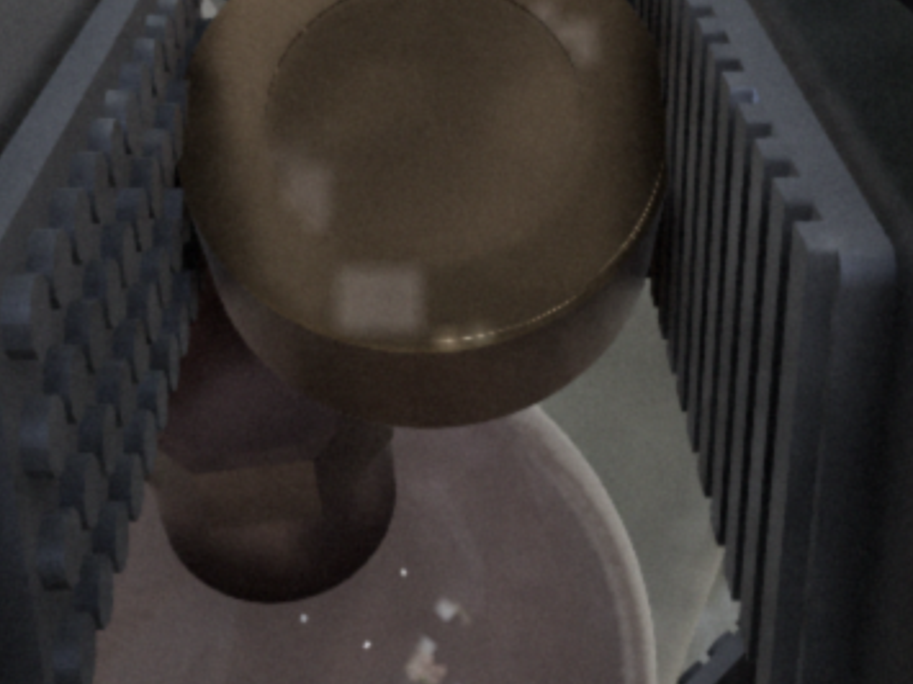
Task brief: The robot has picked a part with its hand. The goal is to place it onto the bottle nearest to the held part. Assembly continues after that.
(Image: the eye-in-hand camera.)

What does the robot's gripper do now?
Tilt the part's top 10 deg away from the viewer, pivoting on its leading end. Move the part 14.5 mm to the left and 8.6 mm away from the viewer. Then guide it straight on.

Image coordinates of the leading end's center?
(431, 221)

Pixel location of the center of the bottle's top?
(246, 345)

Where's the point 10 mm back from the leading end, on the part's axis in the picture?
(426, 149)

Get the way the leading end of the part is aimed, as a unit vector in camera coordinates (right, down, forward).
[0.00, 0.41, 0.91]

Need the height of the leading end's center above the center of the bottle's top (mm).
25.4 mm

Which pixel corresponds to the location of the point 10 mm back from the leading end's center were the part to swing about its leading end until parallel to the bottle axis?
(426, 125)

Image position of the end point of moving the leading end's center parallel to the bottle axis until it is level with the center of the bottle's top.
(439, 410)
